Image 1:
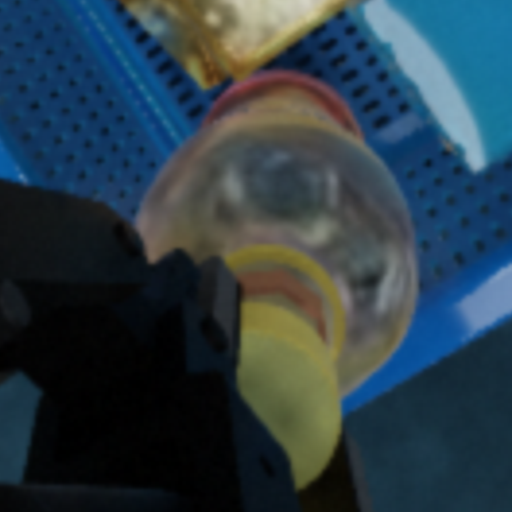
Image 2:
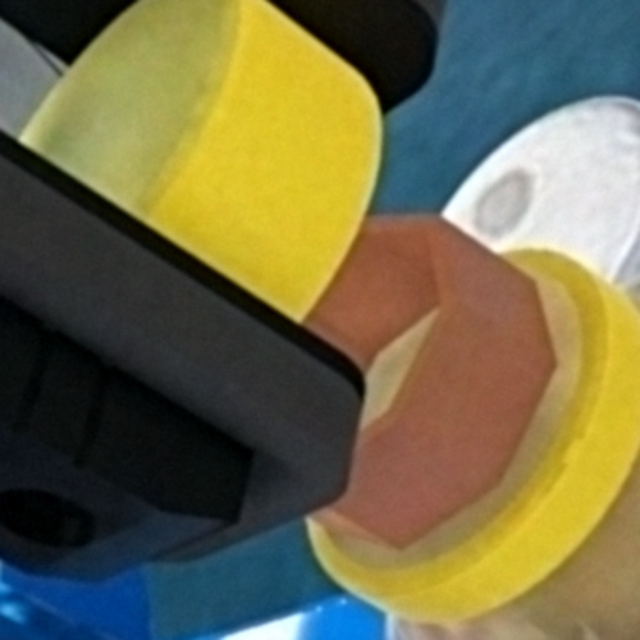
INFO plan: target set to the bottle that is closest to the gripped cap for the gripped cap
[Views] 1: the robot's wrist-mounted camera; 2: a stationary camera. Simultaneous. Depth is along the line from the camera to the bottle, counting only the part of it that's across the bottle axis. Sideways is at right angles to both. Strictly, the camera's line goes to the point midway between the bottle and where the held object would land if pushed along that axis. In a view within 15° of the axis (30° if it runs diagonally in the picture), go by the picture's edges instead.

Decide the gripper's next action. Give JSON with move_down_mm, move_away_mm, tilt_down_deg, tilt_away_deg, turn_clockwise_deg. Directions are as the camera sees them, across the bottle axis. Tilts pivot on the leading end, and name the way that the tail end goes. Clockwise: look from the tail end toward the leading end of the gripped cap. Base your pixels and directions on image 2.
{"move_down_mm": 1.7, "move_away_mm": 2.0, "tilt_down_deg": 2, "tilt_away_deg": 0, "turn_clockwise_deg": 0}
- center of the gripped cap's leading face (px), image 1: (252, 380)
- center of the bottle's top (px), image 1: (266, 346)
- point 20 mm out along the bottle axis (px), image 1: (263, 392)
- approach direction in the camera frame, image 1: [0.13, -0.08, 0.99]
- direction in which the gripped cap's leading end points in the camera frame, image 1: [0.13, -0.11, 0.99]
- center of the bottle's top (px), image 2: (333, 348)
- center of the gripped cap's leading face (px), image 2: (233, 255)
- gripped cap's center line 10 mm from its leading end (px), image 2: (124, 179)
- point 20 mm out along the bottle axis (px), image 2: (121, 213)
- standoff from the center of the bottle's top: 12 mm
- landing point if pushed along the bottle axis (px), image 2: (359, 336)
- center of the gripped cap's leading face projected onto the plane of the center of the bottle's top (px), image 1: (254, 353)
